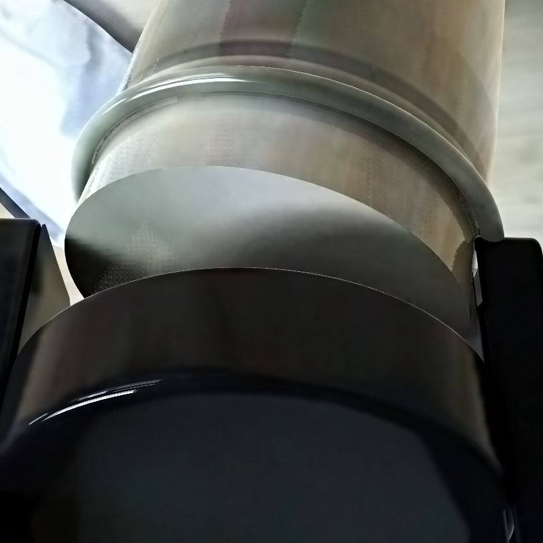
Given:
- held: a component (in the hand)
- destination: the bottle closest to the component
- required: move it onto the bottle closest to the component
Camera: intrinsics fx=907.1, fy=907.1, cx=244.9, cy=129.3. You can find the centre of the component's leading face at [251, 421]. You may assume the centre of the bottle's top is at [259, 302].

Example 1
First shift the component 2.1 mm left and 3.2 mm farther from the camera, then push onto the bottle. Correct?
Not yet. That move goes the wrong way. Swing the component's tail end 10 degrees left and 7 degrees farther from the camera, pivoting on its leading end. Shift the component 2.1 mm left and 3.2 mm closer to the camera. Then guide it straight on.
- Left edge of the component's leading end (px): [8, 394]
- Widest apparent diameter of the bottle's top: 416 px
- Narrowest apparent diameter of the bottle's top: 218 px
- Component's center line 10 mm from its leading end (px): [247, 516]
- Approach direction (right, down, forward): [0.23, -0.72, 0.66]
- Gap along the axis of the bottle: 12.0 mm
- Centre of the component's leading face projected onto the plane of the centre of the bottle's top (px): [275, 321]
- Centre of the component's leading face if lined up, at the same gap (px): [234, 402]
